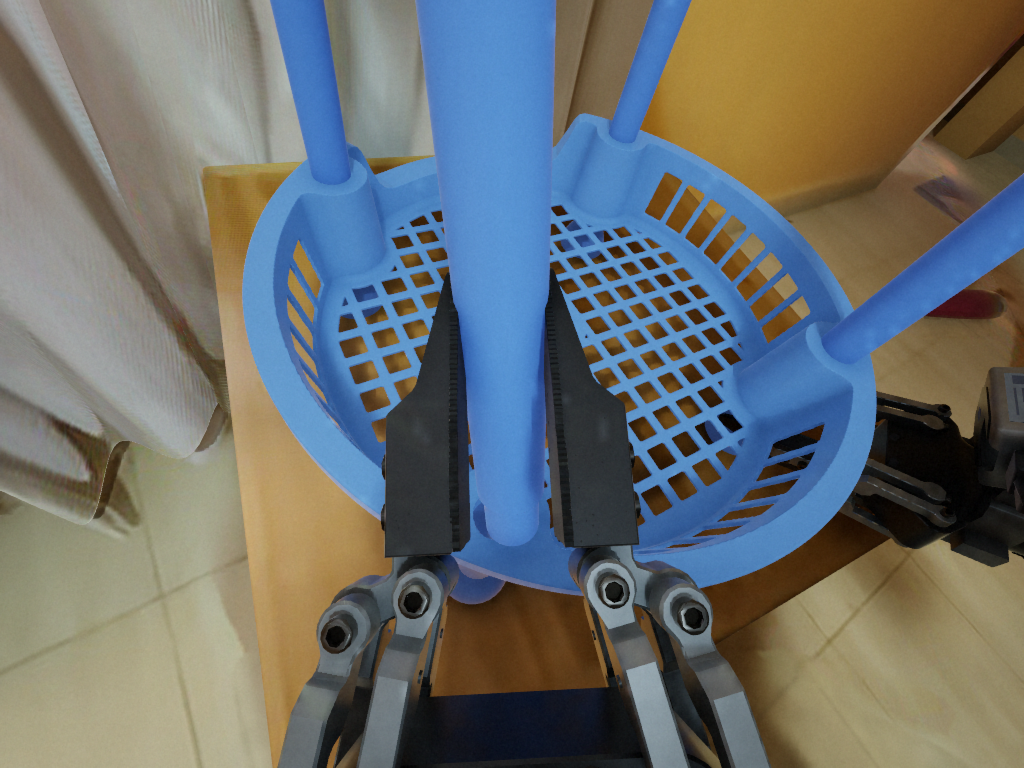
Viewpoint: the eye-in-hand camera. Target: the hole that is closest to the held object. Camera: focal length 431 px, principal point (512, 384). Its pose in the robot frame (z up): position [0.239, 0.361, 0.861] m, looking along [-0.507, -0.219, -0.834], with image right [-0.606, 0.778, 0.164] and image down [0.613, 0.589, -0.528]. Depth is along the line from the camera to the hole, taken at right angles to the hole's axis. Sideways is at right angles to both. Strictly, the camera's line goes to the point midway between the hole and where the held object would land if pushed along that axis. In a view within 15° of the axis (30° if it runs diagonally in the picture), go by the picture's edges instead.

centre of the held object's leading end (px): (512, 524)
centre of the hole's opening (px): (498, 514)
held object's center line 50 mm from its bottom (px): (507, 416)
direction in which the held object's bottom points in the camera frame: [0.03, 0.79, 0.62]
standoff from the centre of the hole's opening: 8.6 mm
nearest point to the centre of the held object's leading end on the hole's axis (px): (502, 507)
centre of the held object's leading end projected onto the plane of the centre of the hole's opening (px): (508, 530)

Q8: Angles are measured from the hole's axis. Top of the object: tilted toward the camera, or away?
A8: Away

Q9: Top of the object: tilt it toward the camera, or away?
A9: Toward

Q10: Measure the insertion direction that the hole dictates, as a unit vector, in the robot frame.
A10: [0.00, 0.00, -1.00]

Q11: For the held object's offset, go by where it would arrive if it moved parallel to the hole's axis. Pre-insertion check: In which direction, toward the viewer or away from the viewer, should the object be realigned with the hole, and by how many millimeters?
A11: Away from the viewer, 3.1 mm

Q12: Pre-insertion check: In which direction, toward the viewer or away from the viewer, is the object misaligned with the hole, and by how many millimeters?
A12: Toward the viewer, 3.1 mm

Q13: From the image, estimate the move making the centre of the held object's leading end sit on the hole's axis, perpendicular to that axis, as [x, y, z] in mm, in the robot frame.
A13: [-2.1, -6.3, 0.0]

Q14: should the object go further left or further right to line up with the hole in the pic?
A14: further left

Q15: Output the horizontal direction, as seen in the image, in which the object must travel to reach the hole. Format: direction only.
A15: left

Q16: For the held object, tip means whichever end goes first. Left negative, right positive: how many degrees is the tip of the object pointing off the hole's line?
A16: 19°

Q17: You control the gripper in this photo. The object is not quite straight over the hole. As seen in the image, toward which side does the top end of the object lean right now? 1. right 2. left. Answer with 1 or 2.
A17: 2

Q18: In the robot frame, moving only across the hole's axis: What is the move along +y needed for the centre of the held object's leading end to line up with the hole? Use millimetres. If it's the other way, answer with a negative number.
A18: -6.3

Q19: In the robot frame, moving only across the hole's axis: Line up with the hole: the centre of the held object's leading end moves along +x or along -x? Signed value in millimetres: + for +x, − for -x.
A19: -2.1
